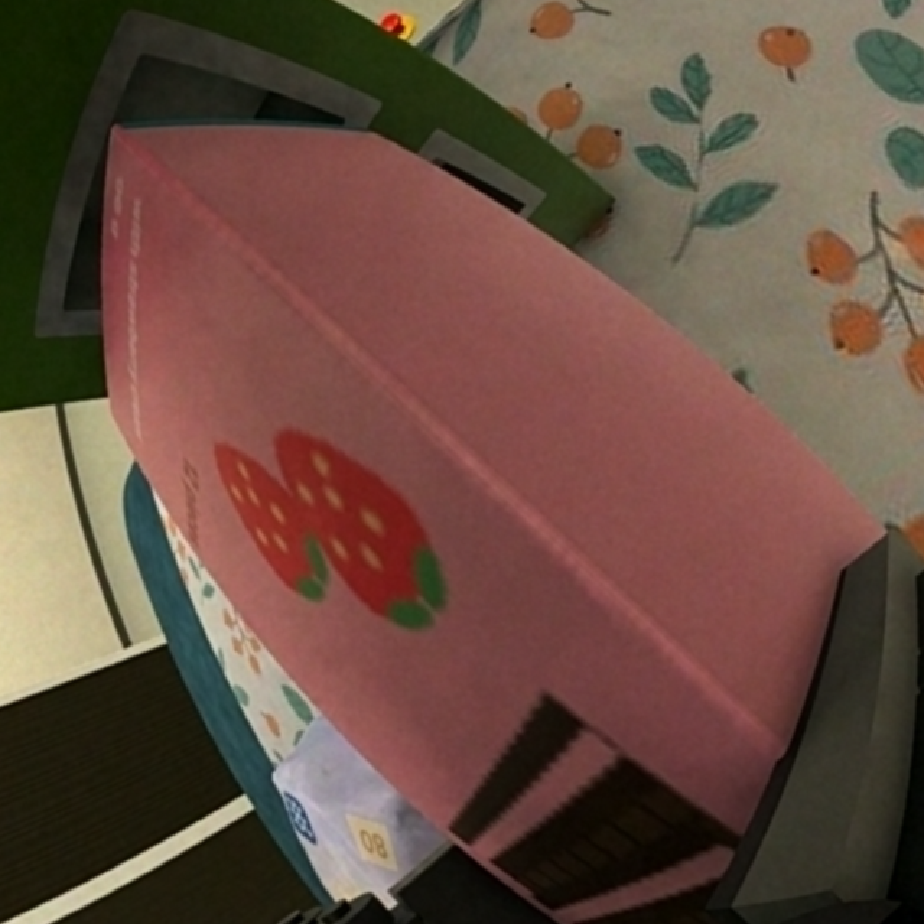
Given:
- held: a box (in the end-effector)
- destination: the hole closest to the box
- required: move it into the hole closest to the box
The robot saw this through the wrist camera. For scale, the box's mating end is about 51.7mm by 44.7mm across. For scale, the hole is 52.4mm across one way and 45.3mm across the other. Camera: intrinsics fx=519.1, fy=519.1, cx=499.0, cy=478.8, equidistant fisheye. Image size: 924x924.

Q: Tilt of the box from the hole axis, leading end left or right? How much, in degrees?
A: Left, 9°
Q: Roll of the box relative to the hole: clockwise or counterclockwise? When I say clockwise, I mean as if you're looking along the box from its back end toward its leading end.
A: Counterclockwise
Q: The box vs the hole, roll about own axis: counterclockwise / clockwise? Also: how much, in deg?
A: Counterclockwise, 12°
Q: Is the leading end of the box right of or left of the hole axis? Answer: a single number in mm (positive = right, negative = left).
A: -0.5
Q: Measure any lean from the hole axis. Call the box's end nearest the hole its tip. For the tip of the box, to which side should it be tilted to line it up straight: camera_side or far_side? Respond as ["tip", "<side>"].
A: ["tip", "camera_side"]
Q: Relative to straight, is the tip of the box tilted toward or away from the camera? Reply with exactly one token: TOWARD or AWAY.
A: AWAY
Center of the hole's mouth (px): (195, 205)
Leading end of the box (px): (222, 262)
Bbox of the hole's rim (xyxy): [60, 52, 348, 313]
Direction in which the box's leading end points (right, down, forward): [-0.71, -0.67, 0.20]
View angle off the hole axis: 34°
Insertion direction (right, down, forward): [-0.59, -0.78, 0.21]
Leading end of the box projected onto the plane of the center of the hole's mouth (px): (193, 207)
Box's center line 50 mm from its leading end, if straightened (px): (363, 498)
